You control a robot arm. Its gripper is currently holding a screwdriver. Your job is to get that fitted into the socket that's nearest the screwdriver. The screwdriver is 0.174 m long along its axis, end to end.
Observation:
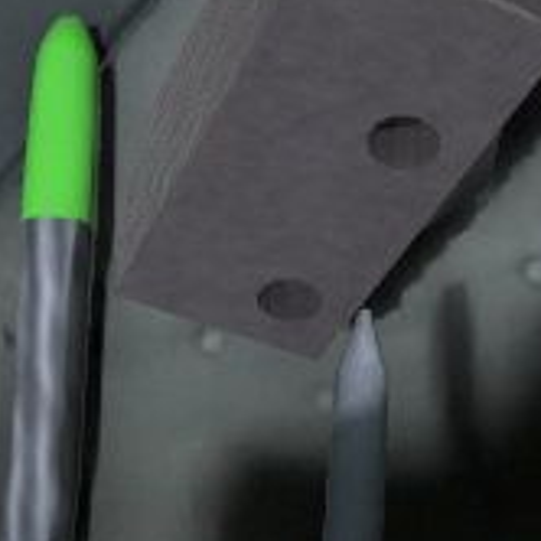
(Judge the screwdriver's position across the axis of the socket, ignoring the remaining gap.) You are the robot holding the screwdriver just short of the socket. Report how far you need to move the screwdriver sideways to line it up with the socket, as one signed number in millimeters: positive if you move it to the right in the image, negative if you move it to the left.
+3.2 mm

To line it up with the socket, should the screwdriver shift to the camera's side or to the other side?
the other side
